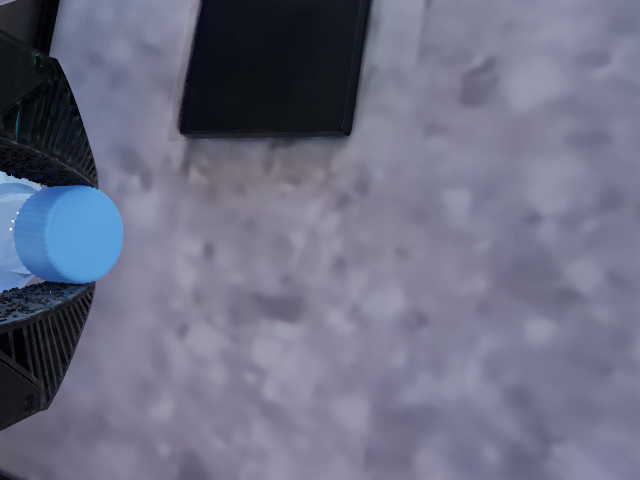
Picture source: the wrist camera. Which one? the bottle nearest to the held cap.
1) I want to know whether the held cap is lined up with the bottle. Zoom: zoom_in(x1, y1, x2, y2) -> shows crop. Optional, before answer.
zoom_in(0, 150, 140, 290)
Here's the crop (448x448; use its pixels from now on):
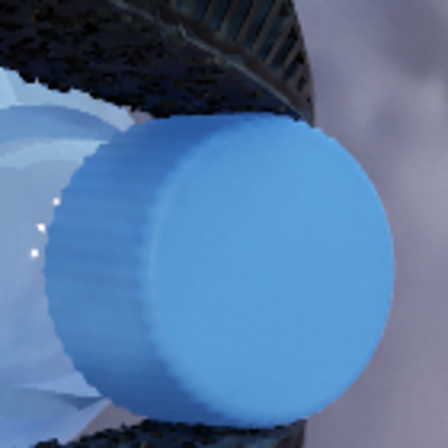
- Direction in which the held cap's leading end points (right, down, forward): [-0.88, -0.02, 0.47]
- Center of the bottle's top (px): [104, 269]
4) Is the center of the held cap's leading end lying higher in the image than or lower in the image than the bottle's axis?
Higher
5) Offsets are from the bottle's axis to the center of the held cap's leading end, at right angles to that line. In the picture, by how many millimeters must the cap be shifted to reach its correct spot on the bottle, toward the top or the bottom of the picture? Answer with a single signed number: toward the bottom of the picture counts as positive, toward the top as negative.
+0.8 mm
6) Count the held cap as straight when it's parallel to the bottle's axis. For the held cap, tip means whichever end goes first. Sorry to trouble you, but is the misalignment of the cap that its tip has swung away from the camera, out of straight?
No
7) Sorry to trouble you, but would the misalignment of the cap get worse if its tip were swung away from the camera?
No
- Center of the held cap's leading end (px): [183, 269]
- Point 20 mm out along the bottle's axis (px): [233, 283]
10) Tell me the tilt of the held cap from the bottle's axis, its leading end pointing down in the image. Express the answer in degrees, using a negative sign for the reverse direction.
4
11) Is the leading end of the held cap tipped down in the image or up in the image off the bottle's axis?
Down
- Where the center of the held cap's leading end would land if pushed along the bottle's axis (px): [152, 266]
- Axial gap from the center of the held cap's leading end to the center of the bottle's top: 5.0 mm
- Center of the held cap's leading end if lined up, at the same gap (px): [135, 272]
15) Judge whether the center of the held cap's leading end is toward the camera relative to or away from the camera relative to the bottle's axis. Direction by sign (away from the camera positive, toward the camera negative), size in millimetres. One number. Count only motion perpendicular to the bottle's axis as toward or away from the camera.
5.1
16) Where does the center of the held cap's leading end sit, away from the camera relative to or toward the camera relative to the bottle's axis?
Away
